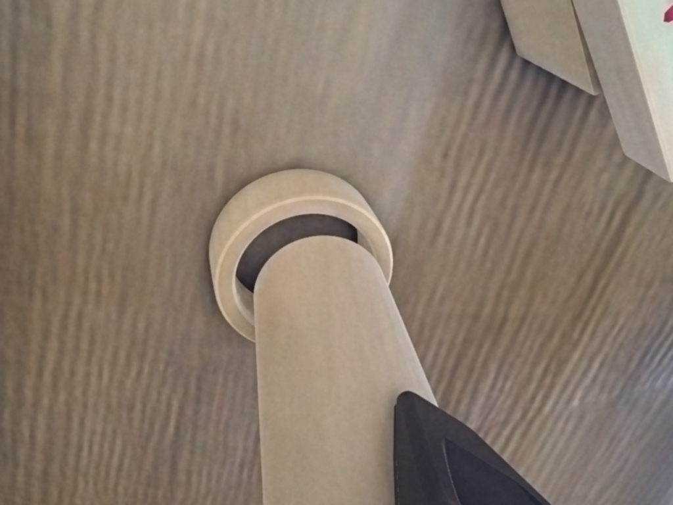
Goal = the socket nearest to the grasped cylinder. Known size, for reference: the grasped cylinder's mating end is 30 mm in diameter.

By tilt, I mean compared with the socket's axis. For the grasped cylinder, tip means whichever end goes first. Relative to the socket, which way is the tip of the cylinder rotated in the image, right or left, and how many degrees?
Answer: Right, 5 degrees
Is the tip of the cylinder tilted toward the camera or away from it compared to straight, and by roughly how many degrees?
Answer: Away from the camera, 6°
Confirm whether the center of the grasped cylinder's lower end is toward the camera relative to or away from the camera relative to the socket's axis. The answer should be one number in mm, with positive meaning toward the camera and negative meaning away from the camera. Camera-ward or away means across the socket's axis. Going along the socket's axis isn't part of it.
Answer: -2.3
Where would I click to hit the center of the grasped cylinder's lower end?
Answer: (320, 295)
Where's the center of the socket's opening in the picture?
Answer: (307, 279)
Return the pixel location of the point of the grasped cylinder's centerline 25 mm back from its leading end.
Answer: (335, 361)
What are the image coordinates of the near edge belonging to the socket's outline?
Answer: (283, 219)
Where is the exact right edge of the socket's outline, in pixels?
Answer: (375, 252)
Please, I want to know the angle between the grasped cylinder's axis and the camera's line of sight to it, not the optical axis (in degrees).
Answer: 31
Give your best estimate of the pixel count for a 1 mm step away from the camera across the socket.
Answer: 3.6
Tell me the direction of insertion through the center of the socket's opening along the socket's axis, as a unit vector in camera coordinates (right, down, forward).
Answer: [-0.25, -0.50, 0.83]
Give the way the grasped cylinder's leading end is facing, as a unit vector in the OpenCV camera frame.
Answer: [-0.14, -0.45, 0.88]
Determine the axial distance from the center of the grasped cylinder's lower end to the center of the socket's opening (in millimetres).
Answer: 4.3
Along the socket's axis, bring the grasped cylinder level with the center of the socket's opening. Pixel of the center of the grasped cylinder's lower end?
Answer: (316, 284)
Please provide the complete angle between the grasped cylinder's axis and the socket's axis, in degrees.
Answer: 8
